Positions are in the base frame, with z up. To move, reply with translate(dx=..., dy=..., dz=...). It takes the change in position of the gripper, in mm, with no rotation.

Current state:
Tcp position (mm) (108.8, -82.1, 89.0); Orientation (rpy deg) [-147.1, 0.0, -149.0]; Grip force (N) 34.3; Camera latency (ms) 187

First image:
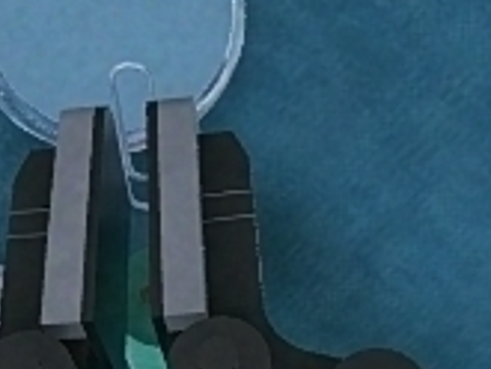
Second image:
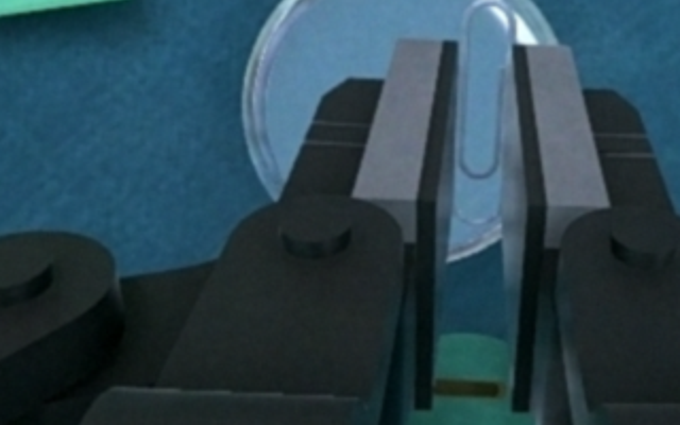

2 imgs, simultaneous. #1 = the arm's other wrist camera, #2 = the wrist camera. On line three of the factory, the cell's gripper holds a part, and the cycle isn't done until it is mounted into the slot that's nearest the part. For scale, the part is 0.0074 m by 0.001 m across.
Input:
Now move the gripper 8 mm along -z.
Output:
translate(dx=0.0, dy=0.0, dz=-8.0)
